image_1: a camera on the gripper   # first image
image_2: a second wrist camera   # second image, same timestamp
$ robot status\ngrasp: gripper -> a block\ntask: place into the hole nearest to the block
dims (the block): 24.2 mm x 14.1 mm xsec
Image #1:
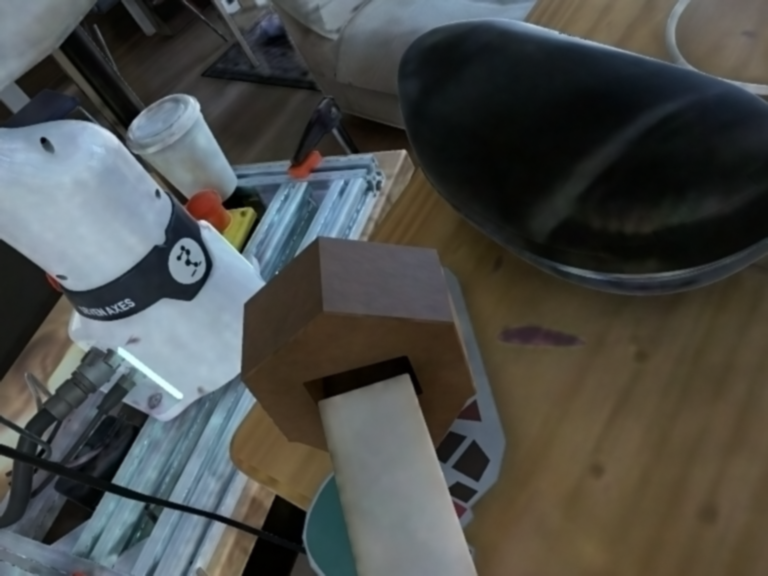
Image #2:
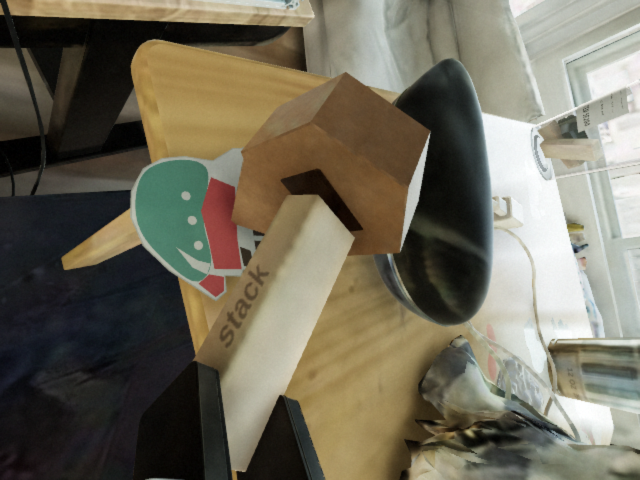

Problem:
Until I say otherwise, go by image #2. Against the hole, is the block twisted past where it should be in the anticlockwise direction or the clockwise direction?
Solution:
clockwise

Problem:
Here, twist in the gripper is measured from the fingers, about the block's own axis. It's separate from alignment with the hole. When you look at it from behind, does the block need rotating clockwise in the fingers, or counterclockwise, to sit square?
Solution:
counterclockwise

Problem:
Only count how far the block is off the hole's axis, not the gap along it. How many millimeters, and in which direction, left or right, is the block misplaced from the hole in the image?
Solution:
1.9 mm, right

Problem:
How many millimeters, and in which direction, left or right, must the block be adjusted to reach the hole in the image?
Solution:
1.9 mm, left

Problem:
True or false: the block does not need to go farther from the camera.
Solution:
False

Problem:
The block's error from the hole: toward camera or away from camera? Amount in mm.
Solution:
Toward camera, 1.0 mm.

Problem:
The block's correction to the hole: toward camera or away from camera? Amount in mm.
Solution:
Away from camera, 1.0 mm.

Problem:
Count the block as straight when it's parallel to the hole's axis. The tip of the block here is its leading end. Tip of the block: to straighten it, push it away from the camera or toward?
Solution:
Away

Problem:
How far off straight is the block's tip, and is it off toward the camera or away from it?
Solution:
10°, toward the camera

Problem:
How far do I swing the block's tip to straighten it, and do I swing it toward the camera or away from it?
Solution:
10°, away from the camera
